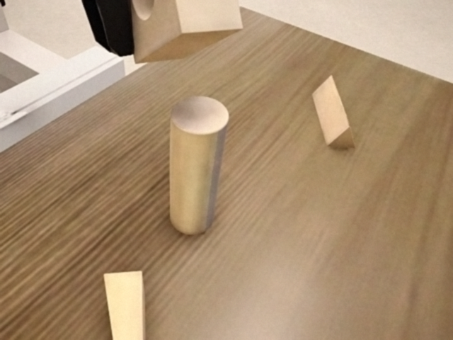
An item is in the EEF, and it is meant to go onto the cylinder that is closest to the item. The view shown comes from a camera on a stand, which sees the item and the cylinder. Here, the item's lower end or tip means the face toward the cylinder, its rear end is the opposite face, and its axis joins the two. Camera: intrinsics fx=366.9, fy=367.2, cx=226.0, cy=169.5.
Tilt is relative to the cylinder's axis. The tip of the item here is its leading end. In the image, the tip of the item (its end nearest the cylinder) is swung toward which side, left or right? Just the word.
right

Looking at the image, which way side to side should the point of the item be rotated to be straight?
Left

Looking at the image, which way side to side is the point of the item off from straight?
Right

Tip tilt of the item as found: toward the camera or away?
As found, the tip is tilted 38° toward the camera.

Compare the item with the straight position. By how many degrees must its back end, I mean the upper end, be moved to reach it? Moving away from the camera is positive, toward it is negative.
-38°

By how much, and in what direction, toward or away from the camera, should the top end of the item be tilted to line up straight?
38° toward the camera

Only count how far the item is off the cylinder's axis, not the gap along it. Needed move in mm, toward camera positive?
15.0 mm

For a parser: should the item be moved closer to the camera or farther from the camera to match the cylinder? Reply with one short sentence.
It should be moved closer to the camera.

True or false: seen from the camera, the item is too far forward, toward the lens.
False

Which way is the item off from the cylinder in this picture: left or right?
left
